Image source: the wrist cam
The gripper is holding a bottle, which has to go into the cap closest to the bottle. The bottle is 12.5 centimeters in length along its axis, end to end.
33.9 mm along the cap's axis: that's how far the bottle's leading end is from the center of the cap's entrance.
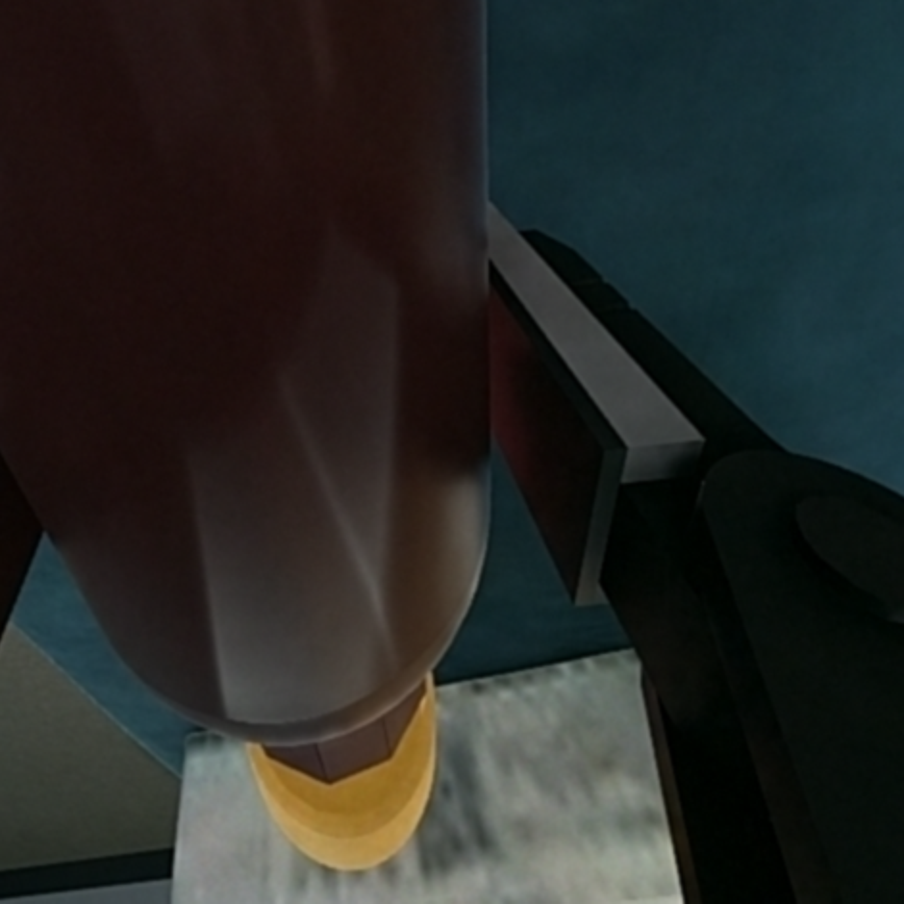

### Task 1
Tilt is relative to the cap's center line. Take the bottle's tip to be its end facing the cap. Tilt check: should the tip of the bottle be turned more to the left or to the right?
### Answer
left

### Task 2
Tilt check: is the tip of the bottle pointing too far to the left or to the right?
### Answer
right

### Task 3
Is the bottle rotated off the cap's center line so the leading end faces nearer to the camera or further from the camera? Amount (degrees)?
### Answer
Further, 1°

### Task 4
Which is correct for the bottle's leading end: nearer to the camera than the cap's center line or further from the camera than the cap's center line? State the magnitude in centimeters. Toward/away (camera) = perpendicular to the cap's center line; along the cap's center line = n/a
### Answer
Nearer, 0.68 cm

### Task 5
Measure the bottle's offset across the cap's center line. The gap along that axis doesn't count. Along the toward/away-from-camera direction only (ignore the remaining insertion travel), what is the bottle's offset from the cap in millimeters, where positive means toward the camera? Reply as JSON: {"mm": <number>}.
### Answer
{"mm": 6.8}

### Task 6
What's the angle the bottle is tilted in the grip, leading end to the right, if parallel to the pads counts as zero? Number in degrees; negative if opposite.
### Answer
0
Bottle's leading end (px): (322,618)
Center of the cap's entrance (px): (332,668)
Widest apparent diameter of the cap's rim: 248 px
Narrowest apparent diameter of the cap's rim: 174 px
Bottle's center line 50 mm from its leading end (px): (274,424)
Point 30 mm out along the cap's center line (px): (320,586)
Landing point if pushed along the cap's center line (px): (336,714)
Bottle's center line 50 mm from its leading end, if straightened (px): (292,416)
